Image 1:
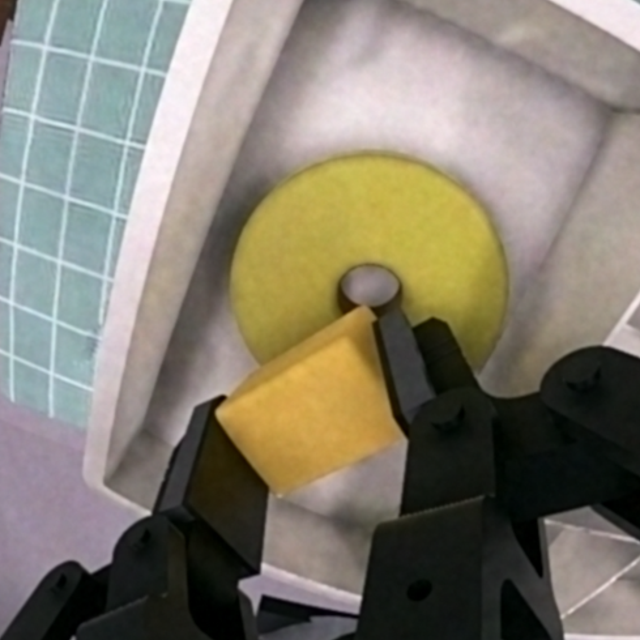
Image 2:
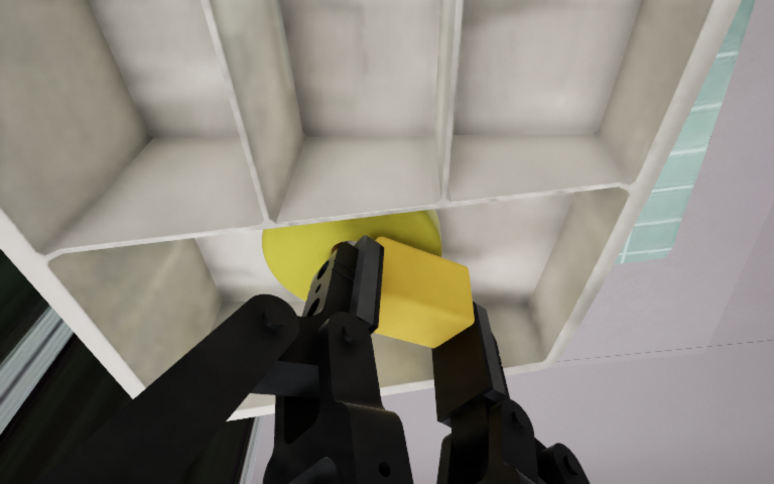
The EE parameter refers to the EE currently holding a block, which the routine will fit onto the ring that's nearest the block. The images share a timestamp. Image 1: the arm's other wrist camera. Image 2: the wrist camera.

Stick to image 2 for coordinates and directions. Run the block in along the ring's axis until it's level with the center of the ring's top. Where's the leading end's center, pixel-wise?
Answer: (408, 259)
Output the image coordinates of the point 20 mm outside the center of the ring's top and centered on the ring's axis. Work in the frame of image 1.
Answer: (368, 337)
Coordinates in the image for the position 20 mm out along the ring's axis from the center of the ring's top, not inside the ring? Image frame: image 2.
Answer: (345, 303)
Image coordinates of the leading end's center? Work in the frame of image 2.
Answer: (408, 267)
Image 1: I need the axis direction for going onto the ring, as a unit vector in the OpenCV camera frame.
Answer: [0.04, -0.18, 0.98]
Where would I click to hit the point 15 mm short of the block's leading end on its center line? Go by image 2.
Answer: (408, 304)
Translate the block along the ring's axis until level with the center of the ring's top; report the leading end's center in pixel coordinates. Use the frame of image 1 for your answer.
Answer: (334, 373)
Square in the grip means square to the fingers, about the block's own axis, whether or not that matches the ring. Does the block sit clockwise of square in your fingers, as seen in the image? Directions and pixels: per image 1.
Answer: No
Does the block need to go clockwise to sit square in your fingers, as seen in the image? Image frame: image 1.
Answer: Yes
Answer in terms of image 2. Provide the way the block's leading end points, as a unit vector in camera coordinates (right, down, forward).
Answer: [0.03, -0.79, 0.62]
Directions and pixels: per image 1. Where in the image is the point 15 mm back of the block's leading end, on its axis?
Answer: (317, 409)
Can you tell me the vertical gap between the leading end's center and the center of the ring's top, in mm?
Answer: 3.8
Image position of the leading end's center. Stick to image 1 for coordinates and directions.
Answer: (333, 380)
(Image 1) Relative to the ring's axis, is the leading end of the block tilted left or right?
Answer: Right
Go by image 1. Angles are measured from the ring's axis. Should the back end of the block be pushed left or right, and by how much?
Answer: Right, 9.4°
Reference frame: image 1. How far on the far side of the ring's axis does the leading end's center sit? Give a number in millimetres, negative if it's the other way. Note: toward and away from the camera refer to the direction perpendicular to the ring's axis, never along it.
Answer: +19.6
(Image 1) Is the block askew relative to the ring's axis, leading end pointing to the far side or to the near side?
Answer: Far side
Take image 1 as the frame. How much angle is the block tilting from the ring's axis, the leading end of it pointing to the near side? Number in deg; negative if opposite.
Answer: -3.3
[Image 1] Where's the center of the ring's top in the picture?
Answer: (369, 300)
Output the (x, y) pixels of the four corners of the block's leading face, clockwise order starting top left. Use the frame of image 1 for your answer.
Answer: (247, 374), (366, 300), (426, 384), (304, 449)
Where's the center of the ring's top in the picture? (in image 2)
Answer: (351, 260)
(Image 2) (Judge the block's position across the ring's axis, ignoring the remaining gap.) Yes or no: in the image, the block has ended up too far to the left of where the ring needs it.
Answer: No
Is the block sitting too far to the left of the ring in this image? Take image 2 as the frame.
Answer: No
